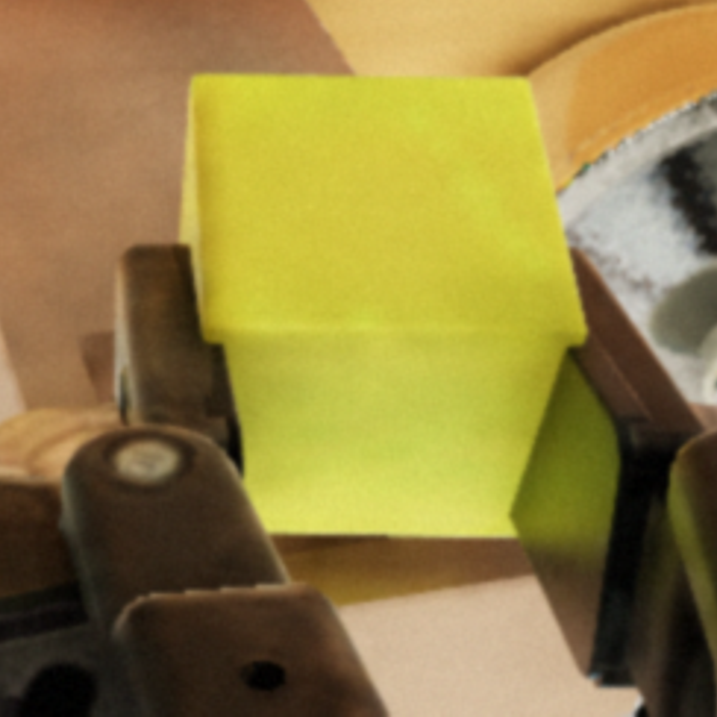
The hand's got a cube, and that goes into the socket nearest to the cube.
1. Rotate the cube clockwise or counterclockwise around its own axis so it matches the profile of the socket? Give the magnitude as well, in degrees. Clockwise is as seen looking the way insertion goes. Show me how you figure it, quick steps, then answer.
Across its leading end, its midline runs from [179, 402] to [496, 408]
Matched to the socket, that would run from [185, 434] to [486, 377]
So it's rolled about 14° clockwise
Answer: 14° counterclockwise
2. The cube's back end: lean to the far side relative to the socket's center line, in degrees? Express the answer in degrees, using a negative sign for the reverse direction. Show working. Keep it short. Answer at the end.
Leading end at [337, 405]
20 mm back along its center line: [363, 268]
If it were straight, that would be at [362, 238]
The difference has a component of 26.2 px to the near side
At about 6.98 px/mm, that's 26.2 / 6.98 = 3.8 mm
Its back end leans asin(3.8 / 20) = 11° that way, so its leading end points to the far side
Answer: -11
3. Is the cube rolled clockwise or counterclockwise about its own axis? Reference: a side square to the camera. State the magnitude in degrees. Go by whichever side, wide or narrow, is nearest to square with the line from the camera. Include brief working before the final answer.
Across its leading end, its midline runs from [179, 402] to [496, 408]
Square to the camera, that would run from [182, 374] to [497, 438]
So it's rolled about 13° counterclockwise
Answer: 13° counterclockwise
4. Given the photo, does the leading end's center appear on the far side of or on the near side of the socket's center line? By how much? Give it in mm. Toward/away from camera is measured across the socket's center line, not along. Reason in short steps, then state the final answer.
Leading end at [337, 405], socket at [282, 421]
Gap along the axis ≈ 7.8 mm
Pushed straight in, it lands at [328, 465]
Its miss has a component of 35.8 px to the near side
Scale that way ≈ 7.04 px/mm
Offset = 35.8 / 7.04 = 5.1 mm
Answer: 5.1 mm to the near side
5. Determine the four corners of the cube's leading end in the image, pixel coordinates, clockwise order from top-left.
[175, 285], [475, 289], [520, 541], [183, 534]
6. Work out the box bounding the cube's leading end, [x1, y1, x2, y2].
[175, 285, 520, 541]
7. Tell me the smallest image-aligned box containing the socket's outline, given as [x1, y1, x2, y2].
[73, 293, 515, 574]
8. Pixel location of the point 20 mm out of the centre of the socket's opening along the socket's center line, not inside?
[301, 264]
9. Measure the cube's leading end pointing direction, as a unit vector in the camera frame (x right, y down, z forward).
[0.03, 0.68, 0.73]
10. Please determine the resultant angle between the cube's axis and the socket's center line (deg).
11
